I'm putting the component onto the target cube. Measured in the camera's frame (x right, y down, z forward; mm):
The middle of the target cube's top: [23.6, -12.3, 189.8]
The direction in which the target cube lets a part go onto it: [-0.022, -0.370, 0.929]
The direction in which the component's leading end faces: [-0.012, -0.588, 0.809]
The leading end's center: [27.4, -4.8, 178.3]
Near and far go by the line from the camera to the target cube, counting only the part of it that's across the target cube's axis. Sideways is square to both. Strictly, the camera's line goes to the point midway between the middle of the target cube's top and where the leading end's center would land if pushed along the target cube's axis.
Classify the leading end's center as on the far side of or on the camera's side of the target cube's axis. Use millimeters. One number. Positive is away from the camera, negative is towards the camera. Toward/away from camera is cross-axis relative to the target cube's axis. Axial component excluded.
4.0
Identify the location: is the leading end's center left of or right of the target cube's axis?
Right
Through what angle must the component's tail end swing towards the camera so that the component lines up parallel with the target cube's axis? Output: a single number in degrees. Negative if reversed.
12.7
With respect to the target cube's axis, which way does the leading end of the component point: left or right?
Right
